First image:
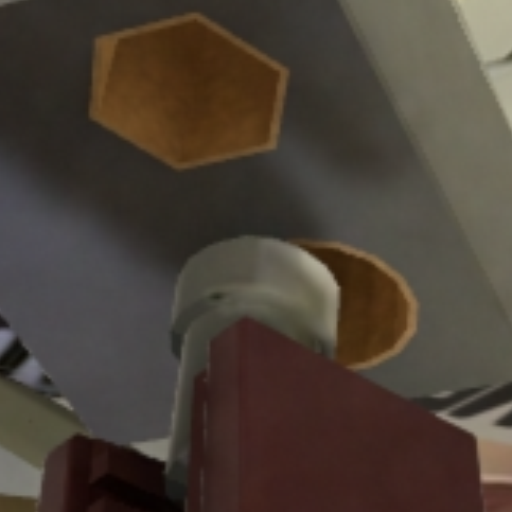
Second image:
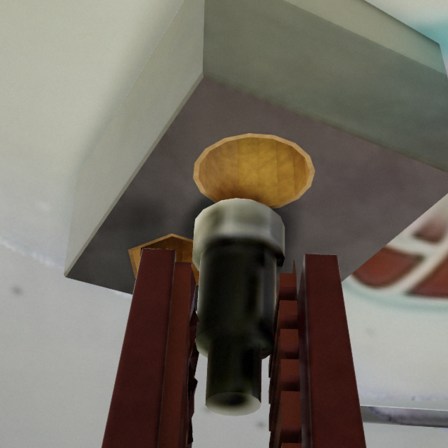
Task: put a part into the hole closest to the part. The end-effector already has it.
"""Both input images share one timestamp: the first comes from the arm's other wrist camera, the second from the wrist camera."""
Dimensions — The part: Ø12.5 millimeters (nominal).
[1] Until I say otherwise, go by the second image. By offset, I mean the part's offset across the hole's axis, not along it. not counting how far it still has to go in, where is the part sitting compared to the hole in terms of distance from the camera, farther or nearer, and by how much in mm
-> farther, 6.9 mm
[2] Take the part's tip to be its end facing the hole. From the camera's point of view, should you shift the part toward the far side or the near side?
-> The near side
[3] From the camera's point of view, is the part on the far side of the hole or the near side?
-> The far side
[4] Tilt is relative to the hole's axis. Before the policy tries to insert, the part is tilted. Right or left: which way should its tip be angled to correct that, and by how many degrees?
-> Left, 2 degrees
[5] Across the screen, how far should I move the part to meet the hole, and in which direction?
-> 2.1 mm to the right
